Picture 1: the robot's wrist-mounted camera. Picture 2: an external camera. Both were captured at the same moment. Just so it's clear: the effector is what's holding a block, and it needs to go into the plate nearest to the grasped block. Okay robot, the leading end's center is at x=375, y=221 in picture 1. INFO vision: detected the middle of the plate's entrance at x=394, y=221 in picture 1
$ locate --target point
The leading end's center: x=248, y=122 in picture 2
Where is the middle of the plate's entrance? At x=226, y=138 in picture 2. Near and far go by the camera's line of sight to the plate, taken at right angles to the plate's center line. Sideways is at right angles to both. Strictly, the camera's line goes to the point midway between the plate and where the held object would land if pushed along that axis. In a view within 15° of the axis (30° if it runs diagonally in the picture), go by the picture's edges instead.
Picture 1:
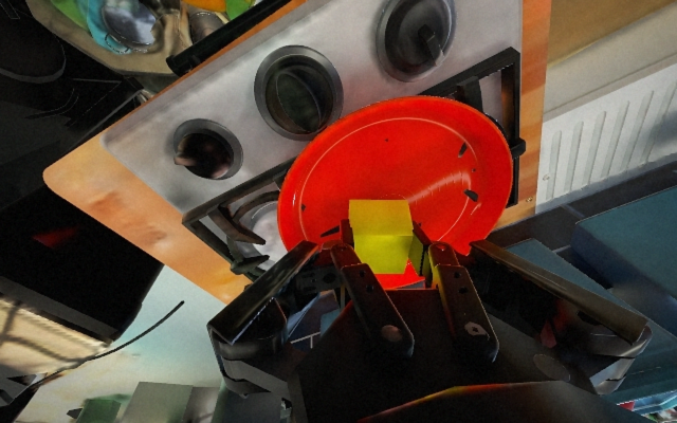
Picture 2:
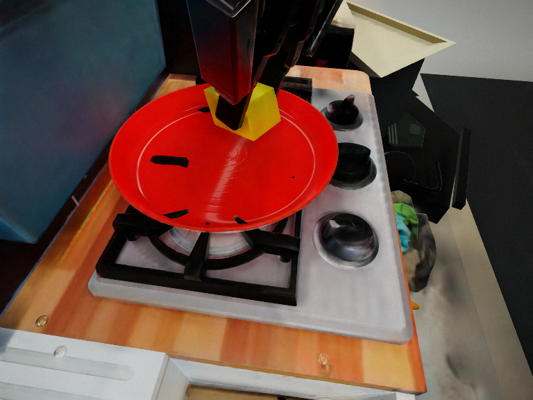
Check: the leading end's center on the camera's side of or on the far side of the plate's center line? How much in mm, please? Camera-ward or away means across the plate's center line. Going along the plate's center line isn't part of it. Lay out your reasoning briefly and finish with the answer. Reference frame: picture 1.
Picture 1: leading end at x=375, y=221, plate at x=394, y=221
Picture 2: leading end at x=248, y=122, plate at x=226, y=138
Let g be the gap along the axis, d the offset away from picture 1's camera, and s the offset to the right in picture 1
s ≈ -13.4 mm
In picture 1 it looks -5.8 mm out along the axis: 0.69 g + 0.72 d + 0.04 s = -5.8
In picture 2 it looks 19.1 mm across the axis (right is positive): -0.95 d - 0.31 s = 19.1
Solving: g = 8.8 mm, d = -15.7 mm
Answer: camera's side, 15.7 mm

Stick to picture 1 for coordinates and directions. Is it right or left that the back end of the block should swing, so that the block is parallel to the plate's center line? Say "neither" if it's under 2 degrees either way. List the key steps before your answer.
Leading end at x=375, y=221
20 mm back along its center line: x=379, y=240
If it were straight, that would be at x=382, y=239
The difference has a component of 3.0 px left
At about 1.5 px/mm, that's 3.0 / 1.5 = 2.0 mm
Its back end leans asin(2.0 / 20) = 6° that way, so its leading end points right
Answer: right

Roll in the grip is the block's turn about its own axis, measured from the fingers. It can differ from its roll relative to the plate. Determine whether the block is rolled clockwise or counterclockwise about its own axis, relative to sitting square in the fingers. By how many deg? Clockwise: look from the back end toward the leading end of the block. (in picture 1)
clockwise, 1 degree

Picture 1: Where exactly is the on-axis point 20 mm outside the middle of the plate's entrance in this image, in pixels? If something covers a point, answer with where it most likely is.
x=402, y=238

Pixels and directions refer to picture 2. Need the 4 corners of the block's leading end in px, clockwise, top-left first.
x=214, y=124, x=243, y=106, x=281, y=120, x=253, y=141

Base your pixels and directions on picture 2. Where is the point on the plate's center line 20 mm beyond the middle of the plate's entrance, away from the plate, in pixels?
x=224, y=118

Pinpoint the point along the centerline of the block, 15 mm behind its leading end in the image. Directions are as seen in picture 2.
x=248, y=105

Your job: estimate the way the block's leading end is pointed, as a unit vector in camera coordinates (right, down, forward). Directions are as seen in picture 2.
[-0.06, 0.71, 0.70]

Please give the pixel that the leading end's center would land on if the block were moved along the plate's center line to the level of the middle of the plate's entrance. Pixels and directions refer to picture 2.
x=248, y=131

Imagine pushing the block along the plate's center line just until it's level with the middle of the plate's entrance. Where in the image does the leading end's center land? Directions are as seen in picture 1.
x=373, y=214
